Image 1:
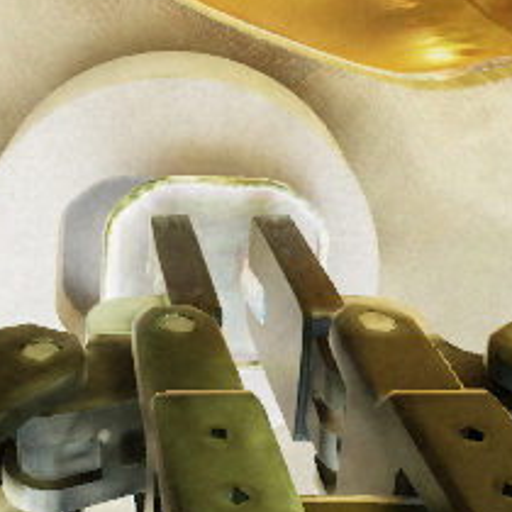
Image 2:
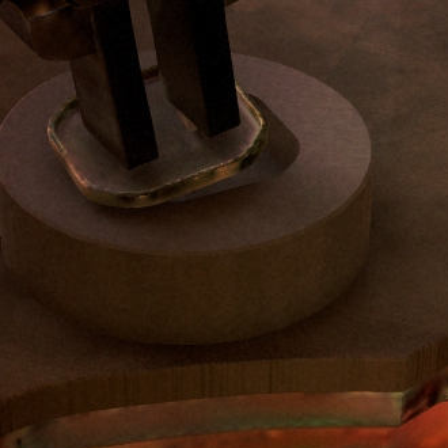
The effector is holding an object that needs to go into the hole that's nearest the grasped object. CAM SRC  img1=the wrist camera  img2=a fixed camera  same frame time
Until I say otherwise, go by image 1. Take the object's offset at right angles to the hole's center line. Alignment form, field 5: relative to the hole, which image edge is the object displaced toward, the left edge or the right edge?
Right edge
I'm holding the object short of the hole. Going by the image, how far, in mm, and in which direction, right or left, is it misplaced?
7.9 mm, right
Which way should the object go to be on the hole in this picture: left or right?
left
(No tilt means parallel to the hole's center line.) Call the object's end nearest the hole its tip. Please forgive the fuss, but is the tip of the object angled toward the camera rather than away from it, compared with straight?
No
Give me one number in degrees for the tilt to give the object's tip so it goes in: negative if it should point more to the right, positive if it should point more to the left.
-8°
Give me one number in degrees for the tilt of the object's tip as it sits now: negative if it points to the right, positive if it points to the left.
+8°
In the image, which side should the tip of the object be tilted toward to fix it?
Right
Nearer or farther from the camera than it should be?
nearer
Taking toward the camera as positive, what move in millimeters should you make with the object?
-2.8 mm
